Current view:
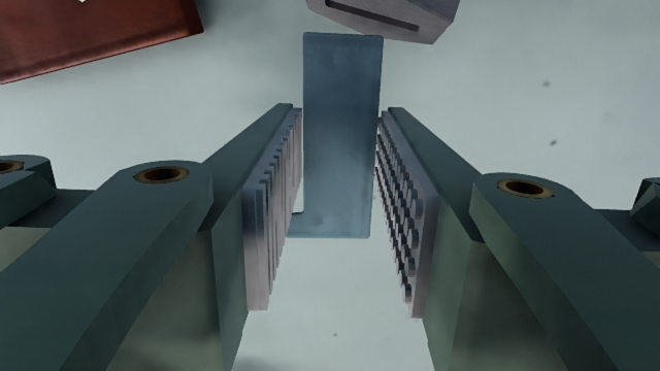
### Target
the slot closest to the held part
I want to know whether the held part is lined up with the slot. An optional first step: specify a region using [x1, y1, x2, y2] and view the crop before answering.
[130, 0, 490, 360]
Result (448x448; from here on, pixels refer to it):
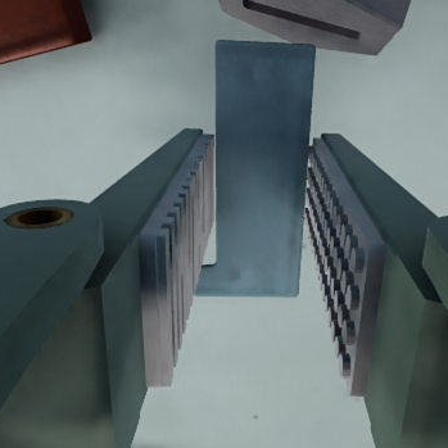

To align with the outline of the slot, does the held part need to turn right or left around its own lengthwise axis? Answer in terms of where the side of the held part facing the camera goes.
Left

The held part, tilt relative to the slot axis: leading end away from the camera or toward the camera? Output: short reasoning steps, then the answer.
If it were straight, the held part would be seen about 77° from end-on
It's seen about 90° from end-on
Its back end leans 90 - 77 = 13° away from the camera, so its leading end points toward the camera
=> Toward

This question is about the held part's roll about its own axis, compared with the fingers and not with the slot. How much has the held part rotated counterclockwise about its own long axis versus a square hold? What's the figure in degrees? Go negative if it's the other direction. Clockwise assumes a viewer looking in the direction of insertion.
-5

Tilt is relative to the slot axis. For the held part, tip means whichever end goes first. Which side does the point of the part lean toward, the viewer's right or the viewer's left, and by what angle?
The viewer's left, 12°

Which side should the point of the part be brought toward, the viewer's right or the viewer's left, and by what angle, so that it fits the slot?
The viewer's right, 12°

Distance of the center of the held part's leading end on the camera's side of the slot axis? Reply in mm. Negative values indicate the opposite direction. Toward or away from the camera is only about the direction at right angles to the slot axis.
0.5

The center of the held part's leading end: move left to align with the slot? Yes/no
No
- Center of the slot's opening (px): (301, 19)
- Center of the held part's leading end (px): (266, 40)
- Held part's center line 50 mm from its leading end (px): (250, 245)
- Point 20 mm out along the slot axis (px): (276, 107)
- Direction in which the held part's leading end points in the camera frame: [0.07, -0.93, -0.36]
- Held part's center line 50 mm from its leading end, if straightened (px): (207, 250)
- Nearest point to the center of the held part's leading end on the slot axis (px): (293, 49)
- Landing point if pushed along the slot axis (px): (274, 11)
